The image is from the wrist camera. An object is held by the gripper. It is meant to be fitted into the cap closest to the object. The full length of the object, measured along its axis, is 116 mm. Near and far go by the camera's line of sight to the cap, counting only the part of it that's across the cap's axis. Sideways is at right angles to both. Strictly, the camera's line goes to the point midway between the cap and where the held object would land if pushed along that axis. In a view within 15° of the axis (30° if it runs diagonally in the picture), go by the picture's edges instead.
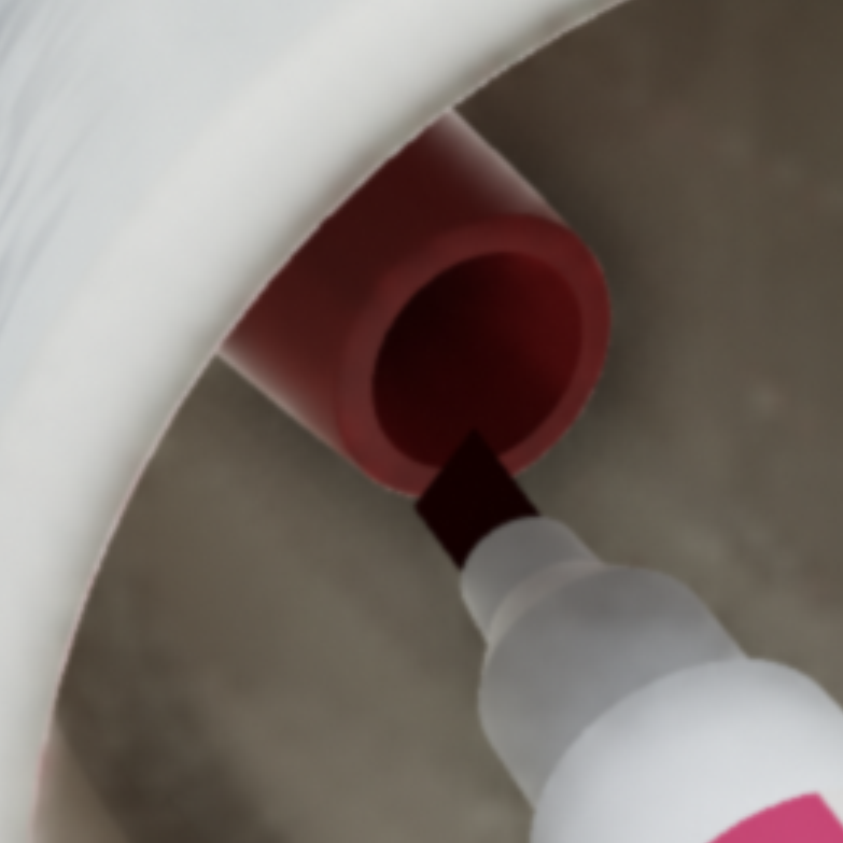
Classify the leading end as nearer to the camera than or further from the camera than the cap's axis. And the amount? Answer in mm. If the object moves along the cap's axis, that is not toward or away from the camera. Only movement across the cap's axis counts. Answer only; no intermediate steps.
7.1 mm nearer

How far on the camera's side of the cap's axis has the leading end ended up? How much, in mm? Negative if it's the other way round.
7.1

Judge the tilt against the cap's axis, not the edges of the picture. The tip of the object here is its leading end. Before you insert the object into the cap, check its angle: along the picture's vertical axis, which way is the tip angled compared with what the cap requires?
Up

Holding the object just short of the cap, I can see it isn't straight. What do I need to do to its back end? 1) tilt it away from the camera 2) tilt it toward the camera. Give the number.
1

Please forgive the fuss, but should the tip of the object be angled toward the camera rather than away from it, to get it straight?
Yes
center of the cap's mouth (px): (479, 361)
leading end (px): (461, 470)
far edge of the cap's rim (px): (543, 422)
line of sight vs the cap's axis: 45°
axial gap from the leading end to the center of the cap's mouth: 11.1 mm
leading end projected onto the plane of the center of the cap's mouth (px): (337, 355)
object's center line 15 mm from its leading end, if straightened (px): (638, 635)
